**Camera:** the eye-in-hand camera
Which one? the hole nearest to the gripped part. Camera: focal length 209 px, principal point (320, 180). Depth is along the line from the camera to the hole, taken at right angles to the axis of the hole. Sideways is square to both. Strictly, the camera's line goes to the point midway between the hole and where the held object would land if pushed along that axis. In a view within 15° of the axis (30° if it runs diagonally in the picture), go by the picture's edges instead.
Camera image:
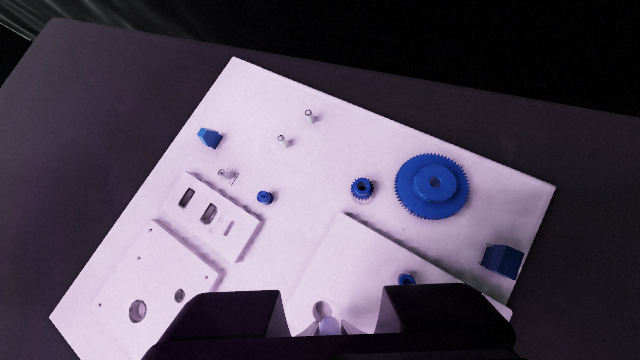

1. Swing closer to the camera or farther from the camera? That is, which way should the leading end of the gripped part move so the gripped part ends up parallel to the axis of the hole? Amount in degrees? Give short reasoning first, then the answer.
Leading end at (329, 328)
10 mm back along its center line: (330, 332)
If it were straight, that would be at (327, 334)
The difference has a component of 3.1 px closer to the camera
At about 1.58 px/mm, that's 3.1 / 1.58 = 2.0 mm
Its back end leans asin(2.0 / 10) = 12° that way, so its leading end points farther from the camera
Answer: 12 deg closer
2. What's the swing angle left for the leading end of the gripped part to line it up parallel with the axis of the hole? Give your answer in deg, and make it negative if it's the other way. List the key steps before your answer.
Leading end at (329, 328)
10 mm back along its center line: (330, 332)
If it were straight, that would be at (327, 334)
The difference has a component of 1.3 px right
At about 1.54 px/mm, that's 1.3 / 1.54 = 0.8 mm
Its back end leans asin(0.8 / 10) = 5° that way, so its leading end points left
Answer: -5
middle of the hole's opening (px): (322, 311)
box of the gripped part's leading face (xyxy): [319, 316, 340, 341]
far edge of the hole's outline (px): (318, 321)
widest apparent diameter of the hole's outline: 22 px
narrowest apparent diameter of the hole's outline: 19 px
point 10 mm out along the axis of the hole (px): (320, 316)
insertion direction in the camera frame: [0.18, 0.24, 0.95]
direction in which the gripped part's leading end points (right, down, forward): [0.03, 0.38, 0.92]
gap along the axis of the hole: 24.2 mm
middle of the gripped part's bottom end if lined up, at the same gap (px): (316, 323)
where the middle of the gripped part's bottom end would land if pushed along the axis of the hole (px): (333, 316)
